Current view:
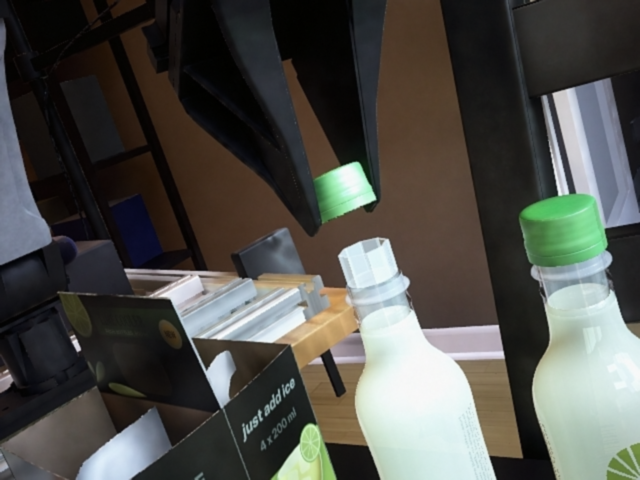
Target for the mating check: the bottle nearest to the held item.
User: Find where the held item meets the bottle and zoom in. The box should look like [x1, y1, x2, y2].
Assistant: [270, 140, 420, 290]
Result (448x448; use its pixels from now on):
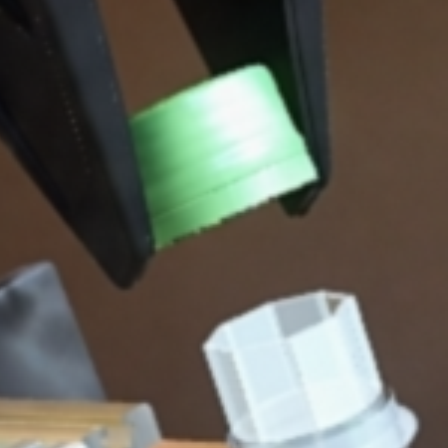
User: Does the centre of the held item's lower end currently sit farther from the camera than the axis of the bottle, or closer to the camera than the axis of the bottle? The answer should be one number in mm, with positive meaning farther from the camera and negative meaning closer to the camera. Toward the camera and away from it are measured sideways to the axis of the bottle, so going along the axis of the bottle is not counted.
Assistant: 4.1
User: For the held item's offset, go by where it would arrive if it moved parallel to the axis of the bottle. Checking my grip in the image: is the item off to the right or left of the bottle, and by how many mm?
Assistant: Left, 2.1 mm
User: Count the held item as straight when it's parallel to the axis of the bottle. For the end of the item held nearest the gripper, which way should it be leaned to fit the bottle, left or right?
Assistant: right
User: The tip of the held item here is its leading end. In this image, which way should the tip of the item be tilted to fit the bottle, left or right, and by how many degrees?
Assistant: Left, 5.6 degrees
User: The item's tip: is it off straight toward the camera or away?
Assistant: Toward, by 12.5°.
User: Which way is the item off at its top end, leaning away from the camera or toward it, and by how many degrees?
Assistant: Away from the camera, 12.5°
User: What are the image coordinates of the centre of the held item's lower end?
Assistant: (228, 217)
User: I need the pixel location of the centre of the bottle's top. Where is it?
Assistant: (278, 321)
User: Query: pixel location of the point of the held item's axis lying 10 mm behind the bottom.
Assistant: (198, 147)
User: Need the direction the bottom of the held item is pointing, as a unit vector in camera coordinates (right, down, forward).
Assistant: [0.40, 0.92, 0.02]
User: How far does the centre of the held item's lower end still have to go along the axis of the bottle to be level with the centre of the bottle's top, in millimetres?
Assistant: 14.3 mm
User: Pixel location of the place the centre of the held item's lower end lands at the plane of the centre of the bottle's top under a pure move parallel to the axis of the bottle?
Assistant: (261, 318)
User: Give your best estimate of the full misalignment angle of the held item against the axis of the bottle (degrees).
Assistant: 13.6
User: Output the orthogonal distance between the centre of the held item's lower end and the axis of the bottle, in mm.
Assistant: 4.6
